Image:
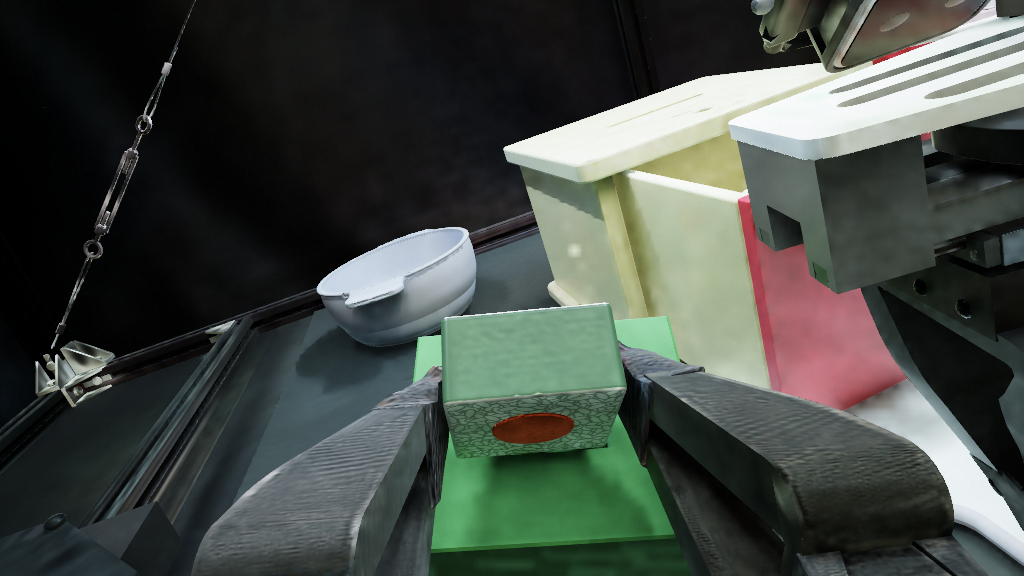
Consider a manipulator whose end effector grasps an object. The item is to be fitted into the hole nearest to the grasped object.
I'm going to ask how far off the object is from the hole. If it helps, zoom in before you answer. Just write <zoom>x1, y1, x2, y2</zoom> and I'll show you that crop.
<zoom>370, 180, 690, 500</zoom>
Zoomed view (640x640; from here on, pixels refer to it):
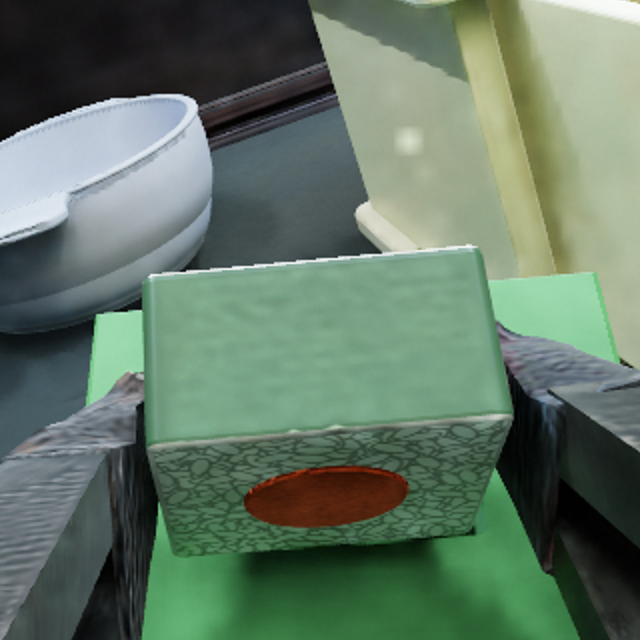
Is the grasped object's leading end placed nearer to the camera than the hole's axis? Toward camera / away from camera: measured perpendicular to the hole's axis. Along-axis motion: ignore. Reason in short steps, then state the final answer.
Leading end at [314, 465], hole at [335, 469]
Gap along the axis ≈ 9.3 mm
Pushed straight in, it lands at [320, 501]
Its miss has a component of 28.9 px nearer to the camera
Scale that way ≈ 6.5 px/mm
Offset = 28.9 / 6.5 = 4.4 mm
Answer: Yes
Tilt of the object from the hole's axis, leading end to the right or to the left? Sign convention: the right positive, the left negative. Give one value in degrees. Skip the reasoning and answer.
-4
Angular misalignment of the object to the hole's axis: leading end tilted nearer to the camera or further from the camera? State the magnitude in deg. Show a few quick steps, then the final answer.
If it were straight, the object would be seen about 32° from end-on
It's seen about 20° from end-on
Its tail end leans 32 - 20 = 12° nearer to the camera, so its leading end points further from the camera
Answer: Further, 12°
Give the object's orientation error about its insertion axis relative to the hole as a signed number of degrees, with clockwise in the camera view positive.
-3°
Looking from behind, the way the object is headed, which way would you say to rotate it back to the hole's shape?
Clockwise.
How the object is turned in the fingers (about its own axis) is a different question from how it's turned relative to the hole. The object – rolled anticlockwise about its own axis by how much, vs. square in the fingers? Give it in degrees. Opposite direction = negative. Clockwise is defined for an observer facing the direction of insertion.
-1
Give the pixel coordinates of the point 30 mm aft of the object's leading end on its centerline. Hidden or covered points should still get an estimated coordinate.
[314, 368]
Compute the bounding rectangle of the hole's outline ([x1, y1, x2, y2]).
[193, 389, 488, 556]
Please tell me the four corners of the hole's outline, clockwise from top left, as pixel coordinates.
[199, 410], [467, 389], [488, 536], [193, 556]
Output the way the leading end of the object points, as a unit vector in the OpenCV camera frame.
[0.02, 0.52, 0.85]
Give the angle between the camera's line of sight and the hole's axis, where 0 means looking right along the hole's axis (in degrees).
31°
